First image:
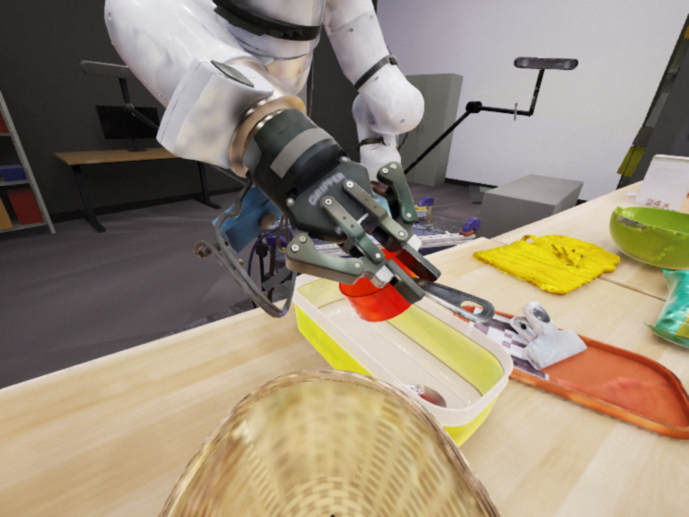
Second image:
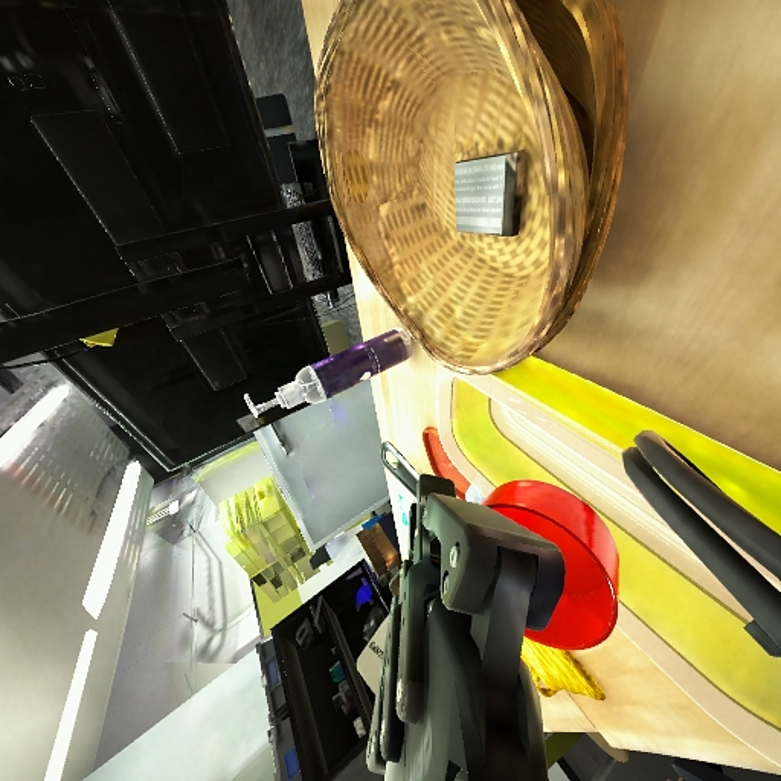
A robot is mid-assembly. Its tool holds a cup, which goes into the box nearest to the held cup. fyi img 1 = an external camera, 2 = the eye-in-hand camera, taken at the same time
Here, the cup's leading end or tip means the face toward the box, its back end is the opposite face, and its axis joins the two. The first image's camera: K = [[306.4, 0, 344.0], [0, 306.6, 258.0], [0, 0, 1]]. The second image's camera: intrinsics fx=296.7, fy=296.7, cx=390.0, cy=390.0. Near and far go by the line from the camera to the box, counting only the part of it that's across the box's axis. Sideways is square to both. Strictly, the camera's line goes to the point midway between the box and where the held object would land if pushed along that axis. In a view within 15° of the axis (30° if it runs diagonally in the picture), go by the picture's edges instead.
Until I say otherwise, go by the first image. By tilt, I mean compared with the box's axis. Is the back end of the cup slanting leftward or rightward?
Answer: It slants leftward.
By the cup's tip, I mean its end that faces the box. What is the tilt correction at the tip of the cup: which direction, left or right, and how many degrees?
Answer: Left, 29°
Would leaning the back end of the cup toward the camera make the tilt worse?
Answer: Yes
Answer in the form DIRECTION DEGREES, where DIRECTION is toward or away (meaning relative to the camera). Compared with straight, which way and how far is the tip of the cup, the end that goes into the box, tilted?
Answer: away 10
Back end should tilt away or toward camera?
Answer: away
